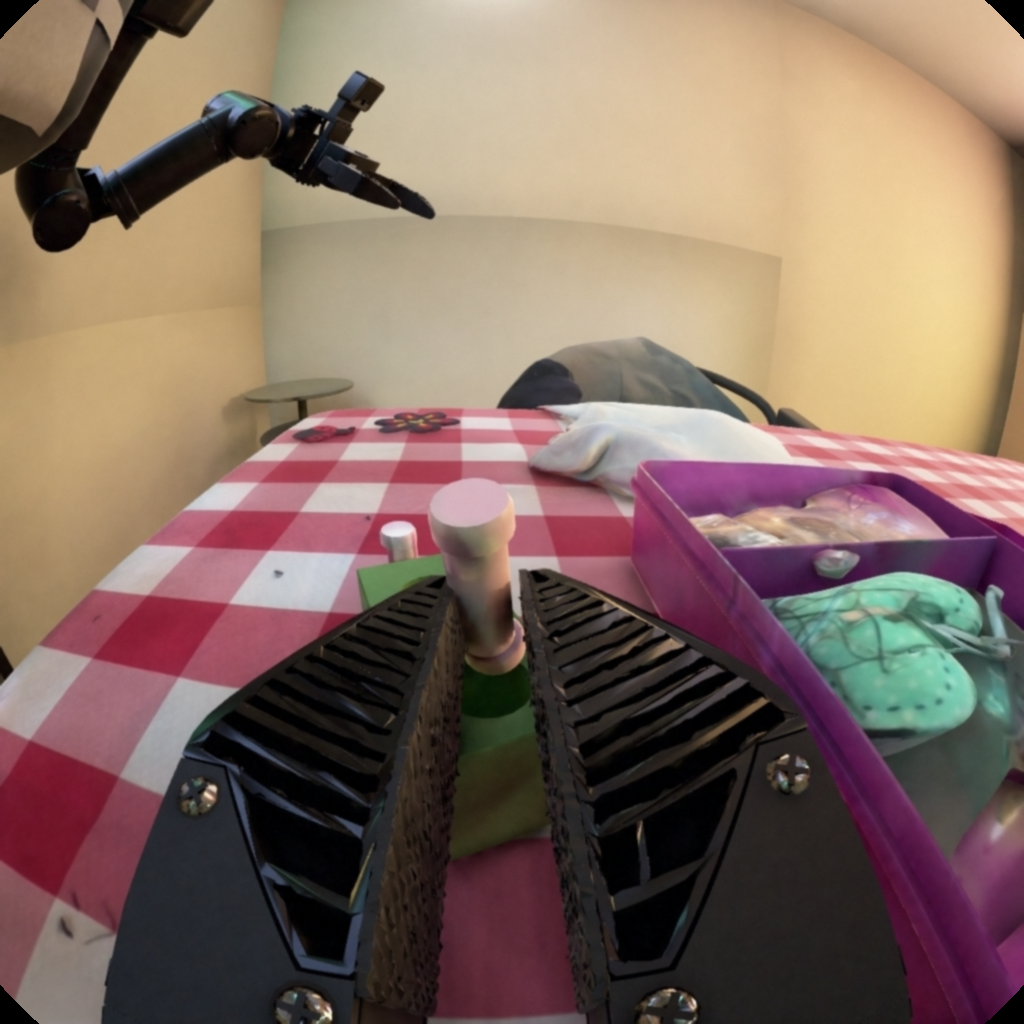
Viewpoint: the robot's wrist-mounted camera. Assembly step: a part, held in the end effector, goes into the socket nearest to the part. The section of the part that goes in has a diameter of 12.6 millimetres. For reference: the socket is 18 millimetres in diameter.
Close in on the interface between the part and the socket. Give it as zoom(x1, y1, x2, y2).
zoom(260, 320, 700, 760)
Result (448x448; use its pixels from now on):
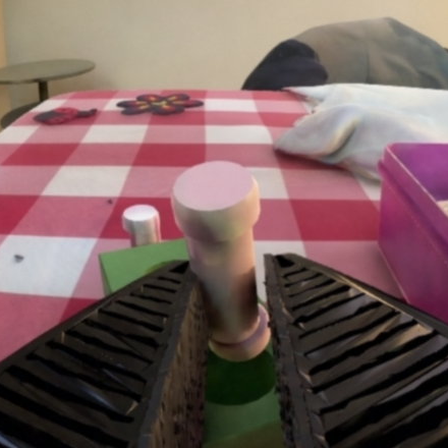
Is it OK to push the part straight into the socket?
Not yet. Tilt the part's top 6° to the right and 15° further from the camera, pivoting on its leading end. Move the part 7 mm nearer to the camera. Then slide it straight in.
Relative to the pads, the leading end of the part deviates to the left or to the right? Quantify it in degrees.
0°
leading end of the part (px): (239, 338)
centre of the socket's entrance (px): (231, 370)
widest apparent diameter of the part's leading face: 63 px
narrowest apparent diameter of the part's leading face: 51 px
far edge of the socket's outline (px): (231, 339)
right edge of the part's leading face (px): (270, 336)
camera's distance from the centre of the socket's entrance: 9.5 cm
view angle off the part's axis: 34°
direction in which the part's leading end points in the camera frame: [0.06, 0.76, 0.64]
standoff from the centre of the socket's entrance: 2 mm
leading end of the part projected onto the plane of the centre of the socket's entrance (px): (238, 345)
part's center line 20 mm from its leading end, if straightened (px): (240, 252)
